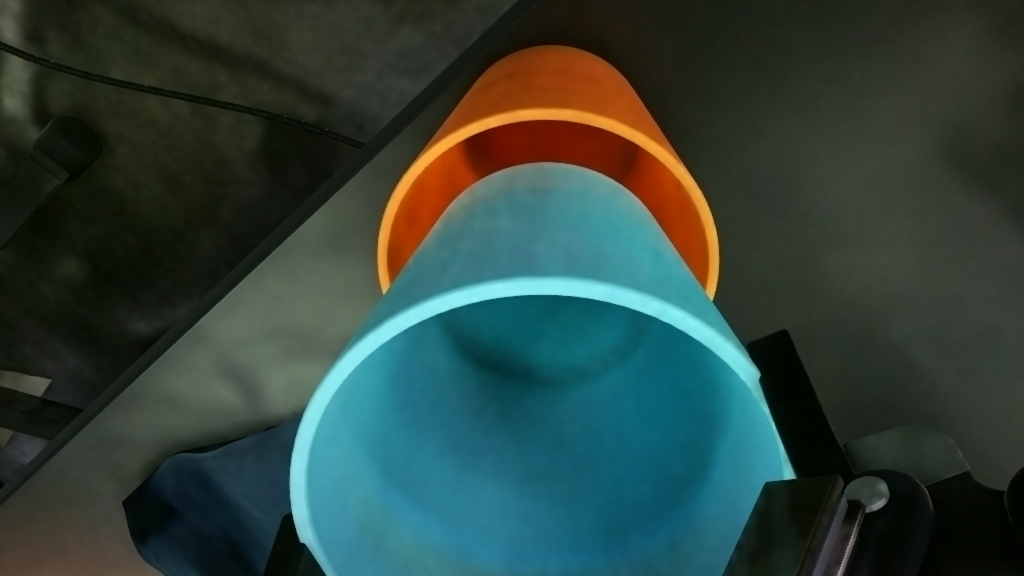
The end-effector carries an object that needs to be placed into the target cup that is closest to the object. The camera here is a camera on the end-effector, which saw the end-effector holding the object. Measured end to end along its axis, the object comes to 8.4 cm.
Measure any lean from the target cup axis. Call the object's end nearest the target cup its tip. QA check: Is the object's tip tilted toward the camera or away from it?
The tip is tilted 5° away from the camera.

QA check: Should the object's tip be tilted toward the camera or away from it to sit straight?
The tip should be tilted 5° toward the camera.
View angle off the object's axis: 25°
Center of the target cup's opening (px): (547, 270)
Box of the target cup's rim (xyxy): [389, 120, 708, 399]
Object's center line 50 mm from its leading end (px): (544, 393)
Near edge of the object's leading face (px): (551, 160)

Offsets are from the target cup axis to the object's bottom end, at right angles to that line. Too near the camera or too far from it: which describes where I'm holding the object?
Too near the camera.
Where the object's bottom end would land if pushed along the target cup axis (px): (546, 266)
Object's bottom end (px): (546, 276)

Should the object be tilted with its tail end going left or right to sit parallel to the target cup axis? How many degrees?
Left, 1°
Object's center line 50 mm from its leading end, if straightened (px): (541, 411)
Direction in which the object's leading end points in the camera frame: [0.04, -0.44, 0.90]
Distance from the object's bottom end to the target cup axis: 1 mm
